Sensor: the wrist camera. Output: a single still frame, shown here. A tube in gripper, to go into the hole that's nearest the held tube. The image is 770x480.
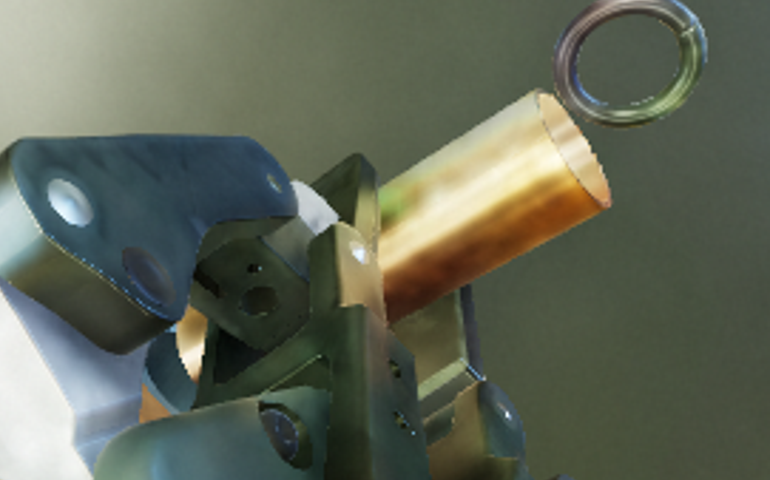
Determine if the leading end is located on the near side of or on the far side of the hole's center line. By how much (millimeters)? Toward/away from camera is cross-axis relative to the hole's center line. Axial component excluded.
far side, 4.1 mm
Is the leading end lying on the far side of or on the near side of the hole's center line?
far side
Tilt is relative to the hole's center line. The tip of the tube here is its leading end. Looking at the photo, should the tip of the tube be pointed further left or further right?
It should be pointed further right.
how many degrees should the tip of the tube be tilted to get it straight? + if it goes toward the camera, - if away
+6°
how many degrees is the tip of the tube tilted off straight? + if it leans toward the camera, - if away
-6°
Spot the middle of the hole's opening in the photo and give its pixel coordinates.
(204, 381)
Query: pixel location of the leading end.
(216, 356)
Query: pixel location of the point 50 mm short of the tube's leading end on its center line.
(411, 242)
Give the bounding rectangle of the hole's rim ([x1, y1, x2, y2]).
[144, 332, 262, 434]
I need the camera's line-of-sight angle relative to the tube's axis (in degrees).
55°
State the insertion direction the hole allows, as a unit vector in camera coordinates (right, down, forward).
[-0.53, 0.72, 0.45]
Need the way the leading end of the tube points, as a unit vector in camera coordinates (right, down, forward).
[-0.73, 0.45, 0.52]
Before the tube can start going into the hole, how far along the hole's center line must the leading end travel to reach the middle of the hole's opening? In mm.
4.1 mm
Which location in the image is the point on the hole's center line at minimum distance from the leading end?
(214, 367)
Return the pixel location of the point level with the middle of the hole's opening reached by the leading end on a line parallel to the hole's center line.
(207, 369)
